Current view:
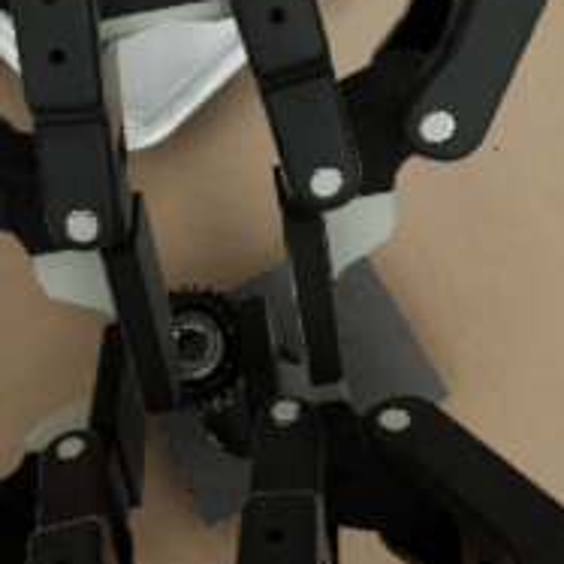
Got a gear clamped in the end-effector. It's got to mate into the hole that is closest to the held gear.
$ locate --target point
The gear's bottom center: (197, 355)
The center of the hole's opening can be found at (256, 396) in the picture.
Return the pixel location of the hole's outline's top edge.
(254, 335)

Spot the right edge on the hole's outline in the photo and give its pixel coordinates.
(316, 396)

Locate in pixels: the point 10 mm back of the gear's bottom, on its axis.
(191, 346)

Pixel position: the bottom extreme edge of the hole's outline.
(257, 460)

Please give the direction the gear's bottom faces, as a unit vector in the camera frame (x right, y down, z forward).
[0.15, 0.41, 0.90]

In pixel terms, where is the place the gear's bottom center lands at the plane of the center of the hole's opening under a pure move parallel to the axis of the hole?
(203, 361)

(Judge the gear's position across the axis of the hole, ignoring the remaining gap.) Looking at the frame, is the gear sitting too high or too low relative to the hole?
Too high

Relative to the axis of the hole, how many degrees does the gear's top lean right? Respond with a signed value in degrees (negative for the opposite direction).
-2

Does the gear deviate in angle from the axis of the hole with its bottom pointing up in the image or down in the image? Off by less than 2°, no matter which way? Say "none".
down
